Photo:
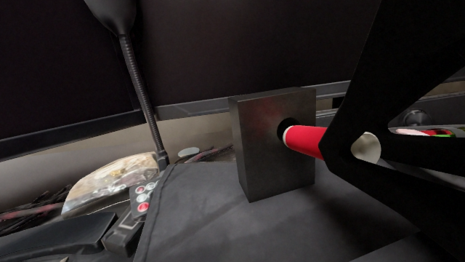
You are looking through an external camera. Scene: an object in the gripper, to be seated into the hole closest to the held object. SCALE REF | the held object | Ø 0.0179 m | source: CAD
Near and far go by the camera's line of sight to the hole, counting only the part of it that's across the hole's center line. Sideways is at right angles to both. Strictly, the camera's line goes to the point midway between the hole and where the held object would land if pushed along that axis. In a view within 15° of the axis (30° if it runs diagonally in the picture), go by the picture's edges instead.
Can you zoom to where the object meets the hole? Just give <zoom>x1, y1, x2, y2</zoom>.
<zoom>210, 100, 360, 250</zoom>
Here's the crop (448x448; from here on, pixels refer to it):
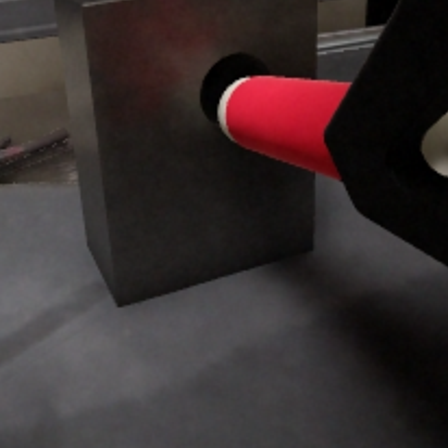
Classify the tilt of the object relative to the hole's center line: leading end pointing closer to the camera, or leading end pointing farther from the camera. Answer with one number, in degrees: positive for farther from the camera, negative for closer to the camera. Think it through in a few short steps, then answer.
Leading end at (249, 111)
50 mm back along its center line: (421, 147)
If it were straight, that would be at (426, 204)
The difference has a component of 29.4 px closer to the camera
At about 4.64 px/mm, that's 29.4 / 4.64 = 6.3 mm
Its rear end leans asin(6.3 / 50) = 7° that way, so its leading end points farther from the camera
Answer: 7
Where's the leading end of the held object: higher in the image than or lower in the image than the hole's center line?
lower
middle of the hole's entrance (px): (236, 91)
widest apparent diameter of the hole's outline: 80 px
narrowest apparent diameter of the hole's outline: 66 px
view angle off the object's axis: 31 deg
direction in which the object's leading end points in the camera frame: [-0.19, -0.08, 0.98]
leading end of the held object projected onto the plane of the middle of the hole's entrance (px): (227, 99)
